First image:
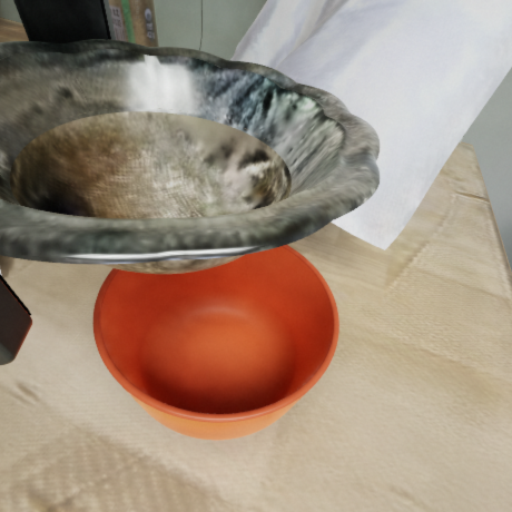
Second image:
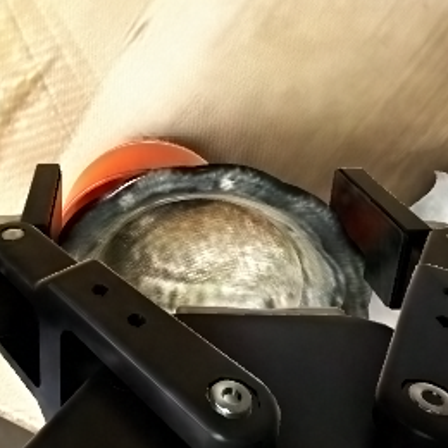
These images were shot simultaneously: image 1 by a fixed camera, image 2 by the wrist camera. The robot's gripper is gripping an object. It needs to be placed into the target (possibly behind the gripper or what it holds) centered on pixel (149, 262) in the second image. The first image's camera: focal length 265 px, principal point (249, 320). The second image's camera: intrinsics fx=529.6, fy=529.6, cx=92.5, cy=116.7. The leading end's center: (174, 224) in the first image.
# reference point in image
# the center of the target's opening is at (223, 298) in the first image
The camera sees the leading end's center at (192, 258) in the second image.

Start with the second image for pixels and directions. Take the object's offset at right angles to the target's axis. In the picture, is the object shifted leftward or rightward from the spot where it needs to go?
It's shifted rightward.
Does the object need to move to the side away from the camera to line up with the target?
Yes
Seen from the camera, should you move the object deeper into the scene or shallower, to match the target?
Deeper
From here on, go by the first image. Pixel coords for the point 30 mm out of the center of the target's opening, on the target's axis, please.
(227, 211)
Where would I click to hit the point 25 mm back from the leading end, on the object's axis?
(160, 119)
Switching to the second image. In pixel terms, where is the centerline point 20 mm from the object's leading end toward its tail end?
(198, 297)
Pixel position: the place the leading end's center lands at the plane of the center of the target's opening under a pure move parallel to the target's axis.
(188, 231)
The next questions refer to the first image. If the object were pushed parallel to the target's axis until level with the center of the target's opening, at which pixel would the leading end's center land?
(180, 267)
